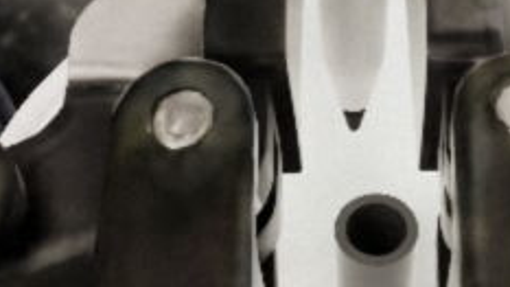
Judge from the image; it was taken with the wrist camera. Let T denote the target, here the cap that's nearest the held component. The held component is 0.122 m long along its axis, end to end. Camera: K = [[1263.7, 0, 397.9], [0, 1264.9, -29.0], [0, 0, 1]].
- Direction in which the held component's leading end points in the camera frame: [-0.02, 0.68, 0.74]
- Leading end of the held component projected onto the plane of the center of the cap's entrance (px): (353, 241)
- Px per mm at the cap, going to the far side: 5.7
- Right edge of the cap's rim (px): (407, 229)
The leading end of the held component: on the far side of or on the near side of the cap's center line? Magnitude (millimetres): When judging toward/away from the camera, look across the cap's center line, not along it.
Near side, 2.1 mm
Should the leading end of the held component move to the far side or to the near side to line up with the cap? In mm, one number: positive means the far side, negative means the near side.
2.1
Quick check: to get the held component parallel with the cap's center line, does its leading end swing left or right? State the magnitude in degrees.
Left, 1 deg
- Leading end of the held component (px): (354, 128)
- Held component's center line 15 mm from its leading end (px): (353, 59)
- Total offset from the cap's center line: 4.0 mm
